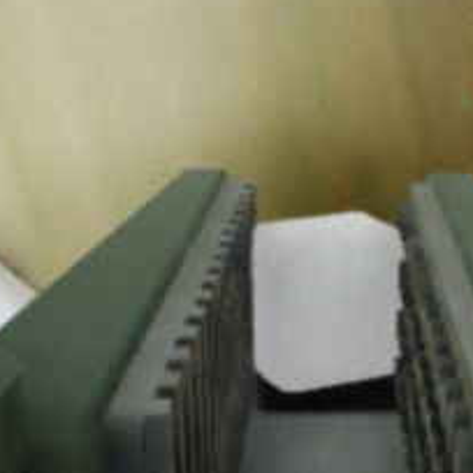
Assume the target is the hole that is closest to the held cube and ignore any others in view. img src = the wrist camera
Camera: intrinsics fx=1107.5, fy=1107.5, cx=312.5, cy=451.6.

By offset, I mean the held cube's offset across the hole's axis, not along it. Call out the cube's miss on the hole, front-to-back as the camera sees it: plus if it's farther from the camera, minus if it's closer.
-3.2 mm
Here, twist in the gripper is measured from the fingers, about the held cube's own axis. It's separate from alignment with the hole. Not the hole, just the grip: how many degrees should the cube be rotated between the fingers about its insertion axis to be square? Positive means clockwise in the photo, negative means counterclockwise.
24°
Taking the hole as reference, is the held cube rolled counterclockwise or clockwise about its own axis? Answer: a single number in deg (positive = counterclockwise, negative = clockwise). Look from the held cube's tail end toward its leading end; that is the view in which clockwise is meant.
24
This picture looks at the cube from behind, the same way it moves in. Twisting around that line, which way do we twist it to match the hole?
Clockwise.
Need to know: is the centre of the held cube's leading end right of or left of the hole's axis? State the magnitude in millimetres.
0.7 mm left
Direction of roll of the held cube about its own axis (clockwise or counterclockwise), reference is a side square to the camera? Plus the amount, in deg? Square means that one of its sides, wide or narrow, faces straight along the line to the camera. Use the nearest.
23° counterclockwise
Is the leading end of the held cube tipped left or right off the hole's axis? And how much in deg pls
1° right
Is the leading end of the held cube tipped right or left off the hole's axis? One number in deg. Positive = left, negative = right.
-1
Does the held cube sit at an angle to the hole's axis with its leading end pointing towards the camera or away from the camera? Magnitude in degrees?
0°
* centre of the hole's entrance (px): (332, 385)
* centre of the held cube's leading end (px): (325, 371)
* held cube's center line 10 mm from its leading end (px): (322, 283)
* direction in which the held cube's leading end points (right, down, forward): [0.04, 0.91, 0.42]
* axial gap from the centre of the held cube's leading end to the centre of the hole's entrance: 3.0 mm
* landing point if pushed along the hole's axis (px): (326, 396)
